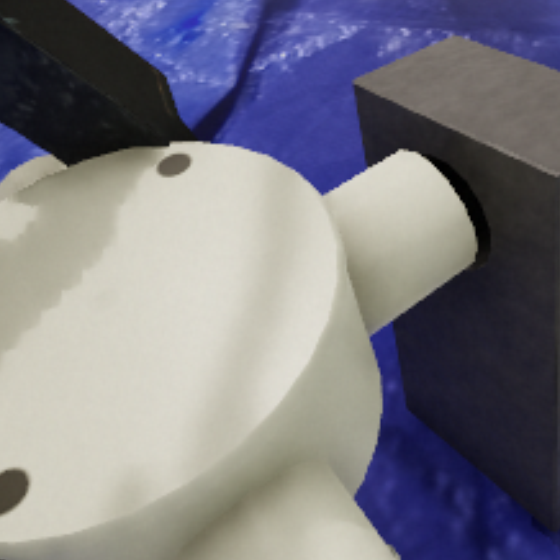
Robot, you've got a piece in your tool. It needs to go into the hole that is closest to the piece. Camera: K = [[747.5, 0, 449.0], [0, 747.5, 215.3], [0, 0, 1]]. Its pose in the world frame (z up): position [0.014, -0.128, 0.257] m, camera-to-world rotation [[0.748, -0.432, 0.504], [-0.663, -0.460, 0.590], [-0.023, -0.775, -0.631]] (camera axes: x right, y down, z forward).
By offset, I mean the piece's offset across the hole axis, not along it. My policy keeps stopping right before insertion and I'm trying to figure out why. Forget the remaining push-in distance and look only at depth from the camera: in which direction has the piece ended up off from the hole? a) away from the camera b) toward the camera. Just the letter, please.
b
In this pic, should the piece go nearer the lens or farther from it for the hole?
Farther
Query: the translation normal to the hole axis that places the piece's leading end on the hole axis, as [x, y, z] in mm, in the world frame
[-0.1, 3.1, -6.1]
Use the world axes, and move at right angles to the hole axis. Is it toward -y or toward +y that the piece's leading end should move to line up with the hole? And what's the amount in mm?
3 mm +y
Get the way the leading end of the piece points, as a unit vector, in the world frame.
[0.99, -0.06, 0.15]
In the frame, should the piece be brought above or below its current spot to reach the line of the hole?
Below
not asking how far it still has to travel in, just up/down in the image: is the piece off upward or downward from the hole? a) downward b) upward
b
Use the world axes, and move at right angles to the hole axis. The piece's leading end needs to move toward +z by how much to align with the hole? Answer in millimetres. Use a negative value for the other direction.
-6
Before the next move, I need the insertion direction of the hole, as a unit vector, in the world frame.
[1.00, 0.03, 0.00]
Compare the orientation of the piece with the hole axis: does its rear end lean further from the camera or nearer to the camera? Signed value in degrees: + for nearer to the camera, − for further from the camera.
-9.9
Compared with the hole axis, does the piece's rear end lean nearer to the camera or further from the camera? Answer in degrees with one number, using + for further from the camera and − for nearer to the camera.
9.9
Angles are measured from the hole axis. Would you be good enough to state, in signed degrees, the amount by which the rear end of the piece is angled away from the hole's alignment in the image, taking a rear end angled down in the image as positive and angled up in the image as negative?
+2.0°
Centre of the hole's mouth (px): (444, 213)
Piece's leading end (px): (435, 207)
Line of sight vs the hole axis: 58.8°
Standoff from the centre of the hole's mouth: 5 mm
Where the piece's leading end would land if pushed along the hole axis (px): (454, 195)
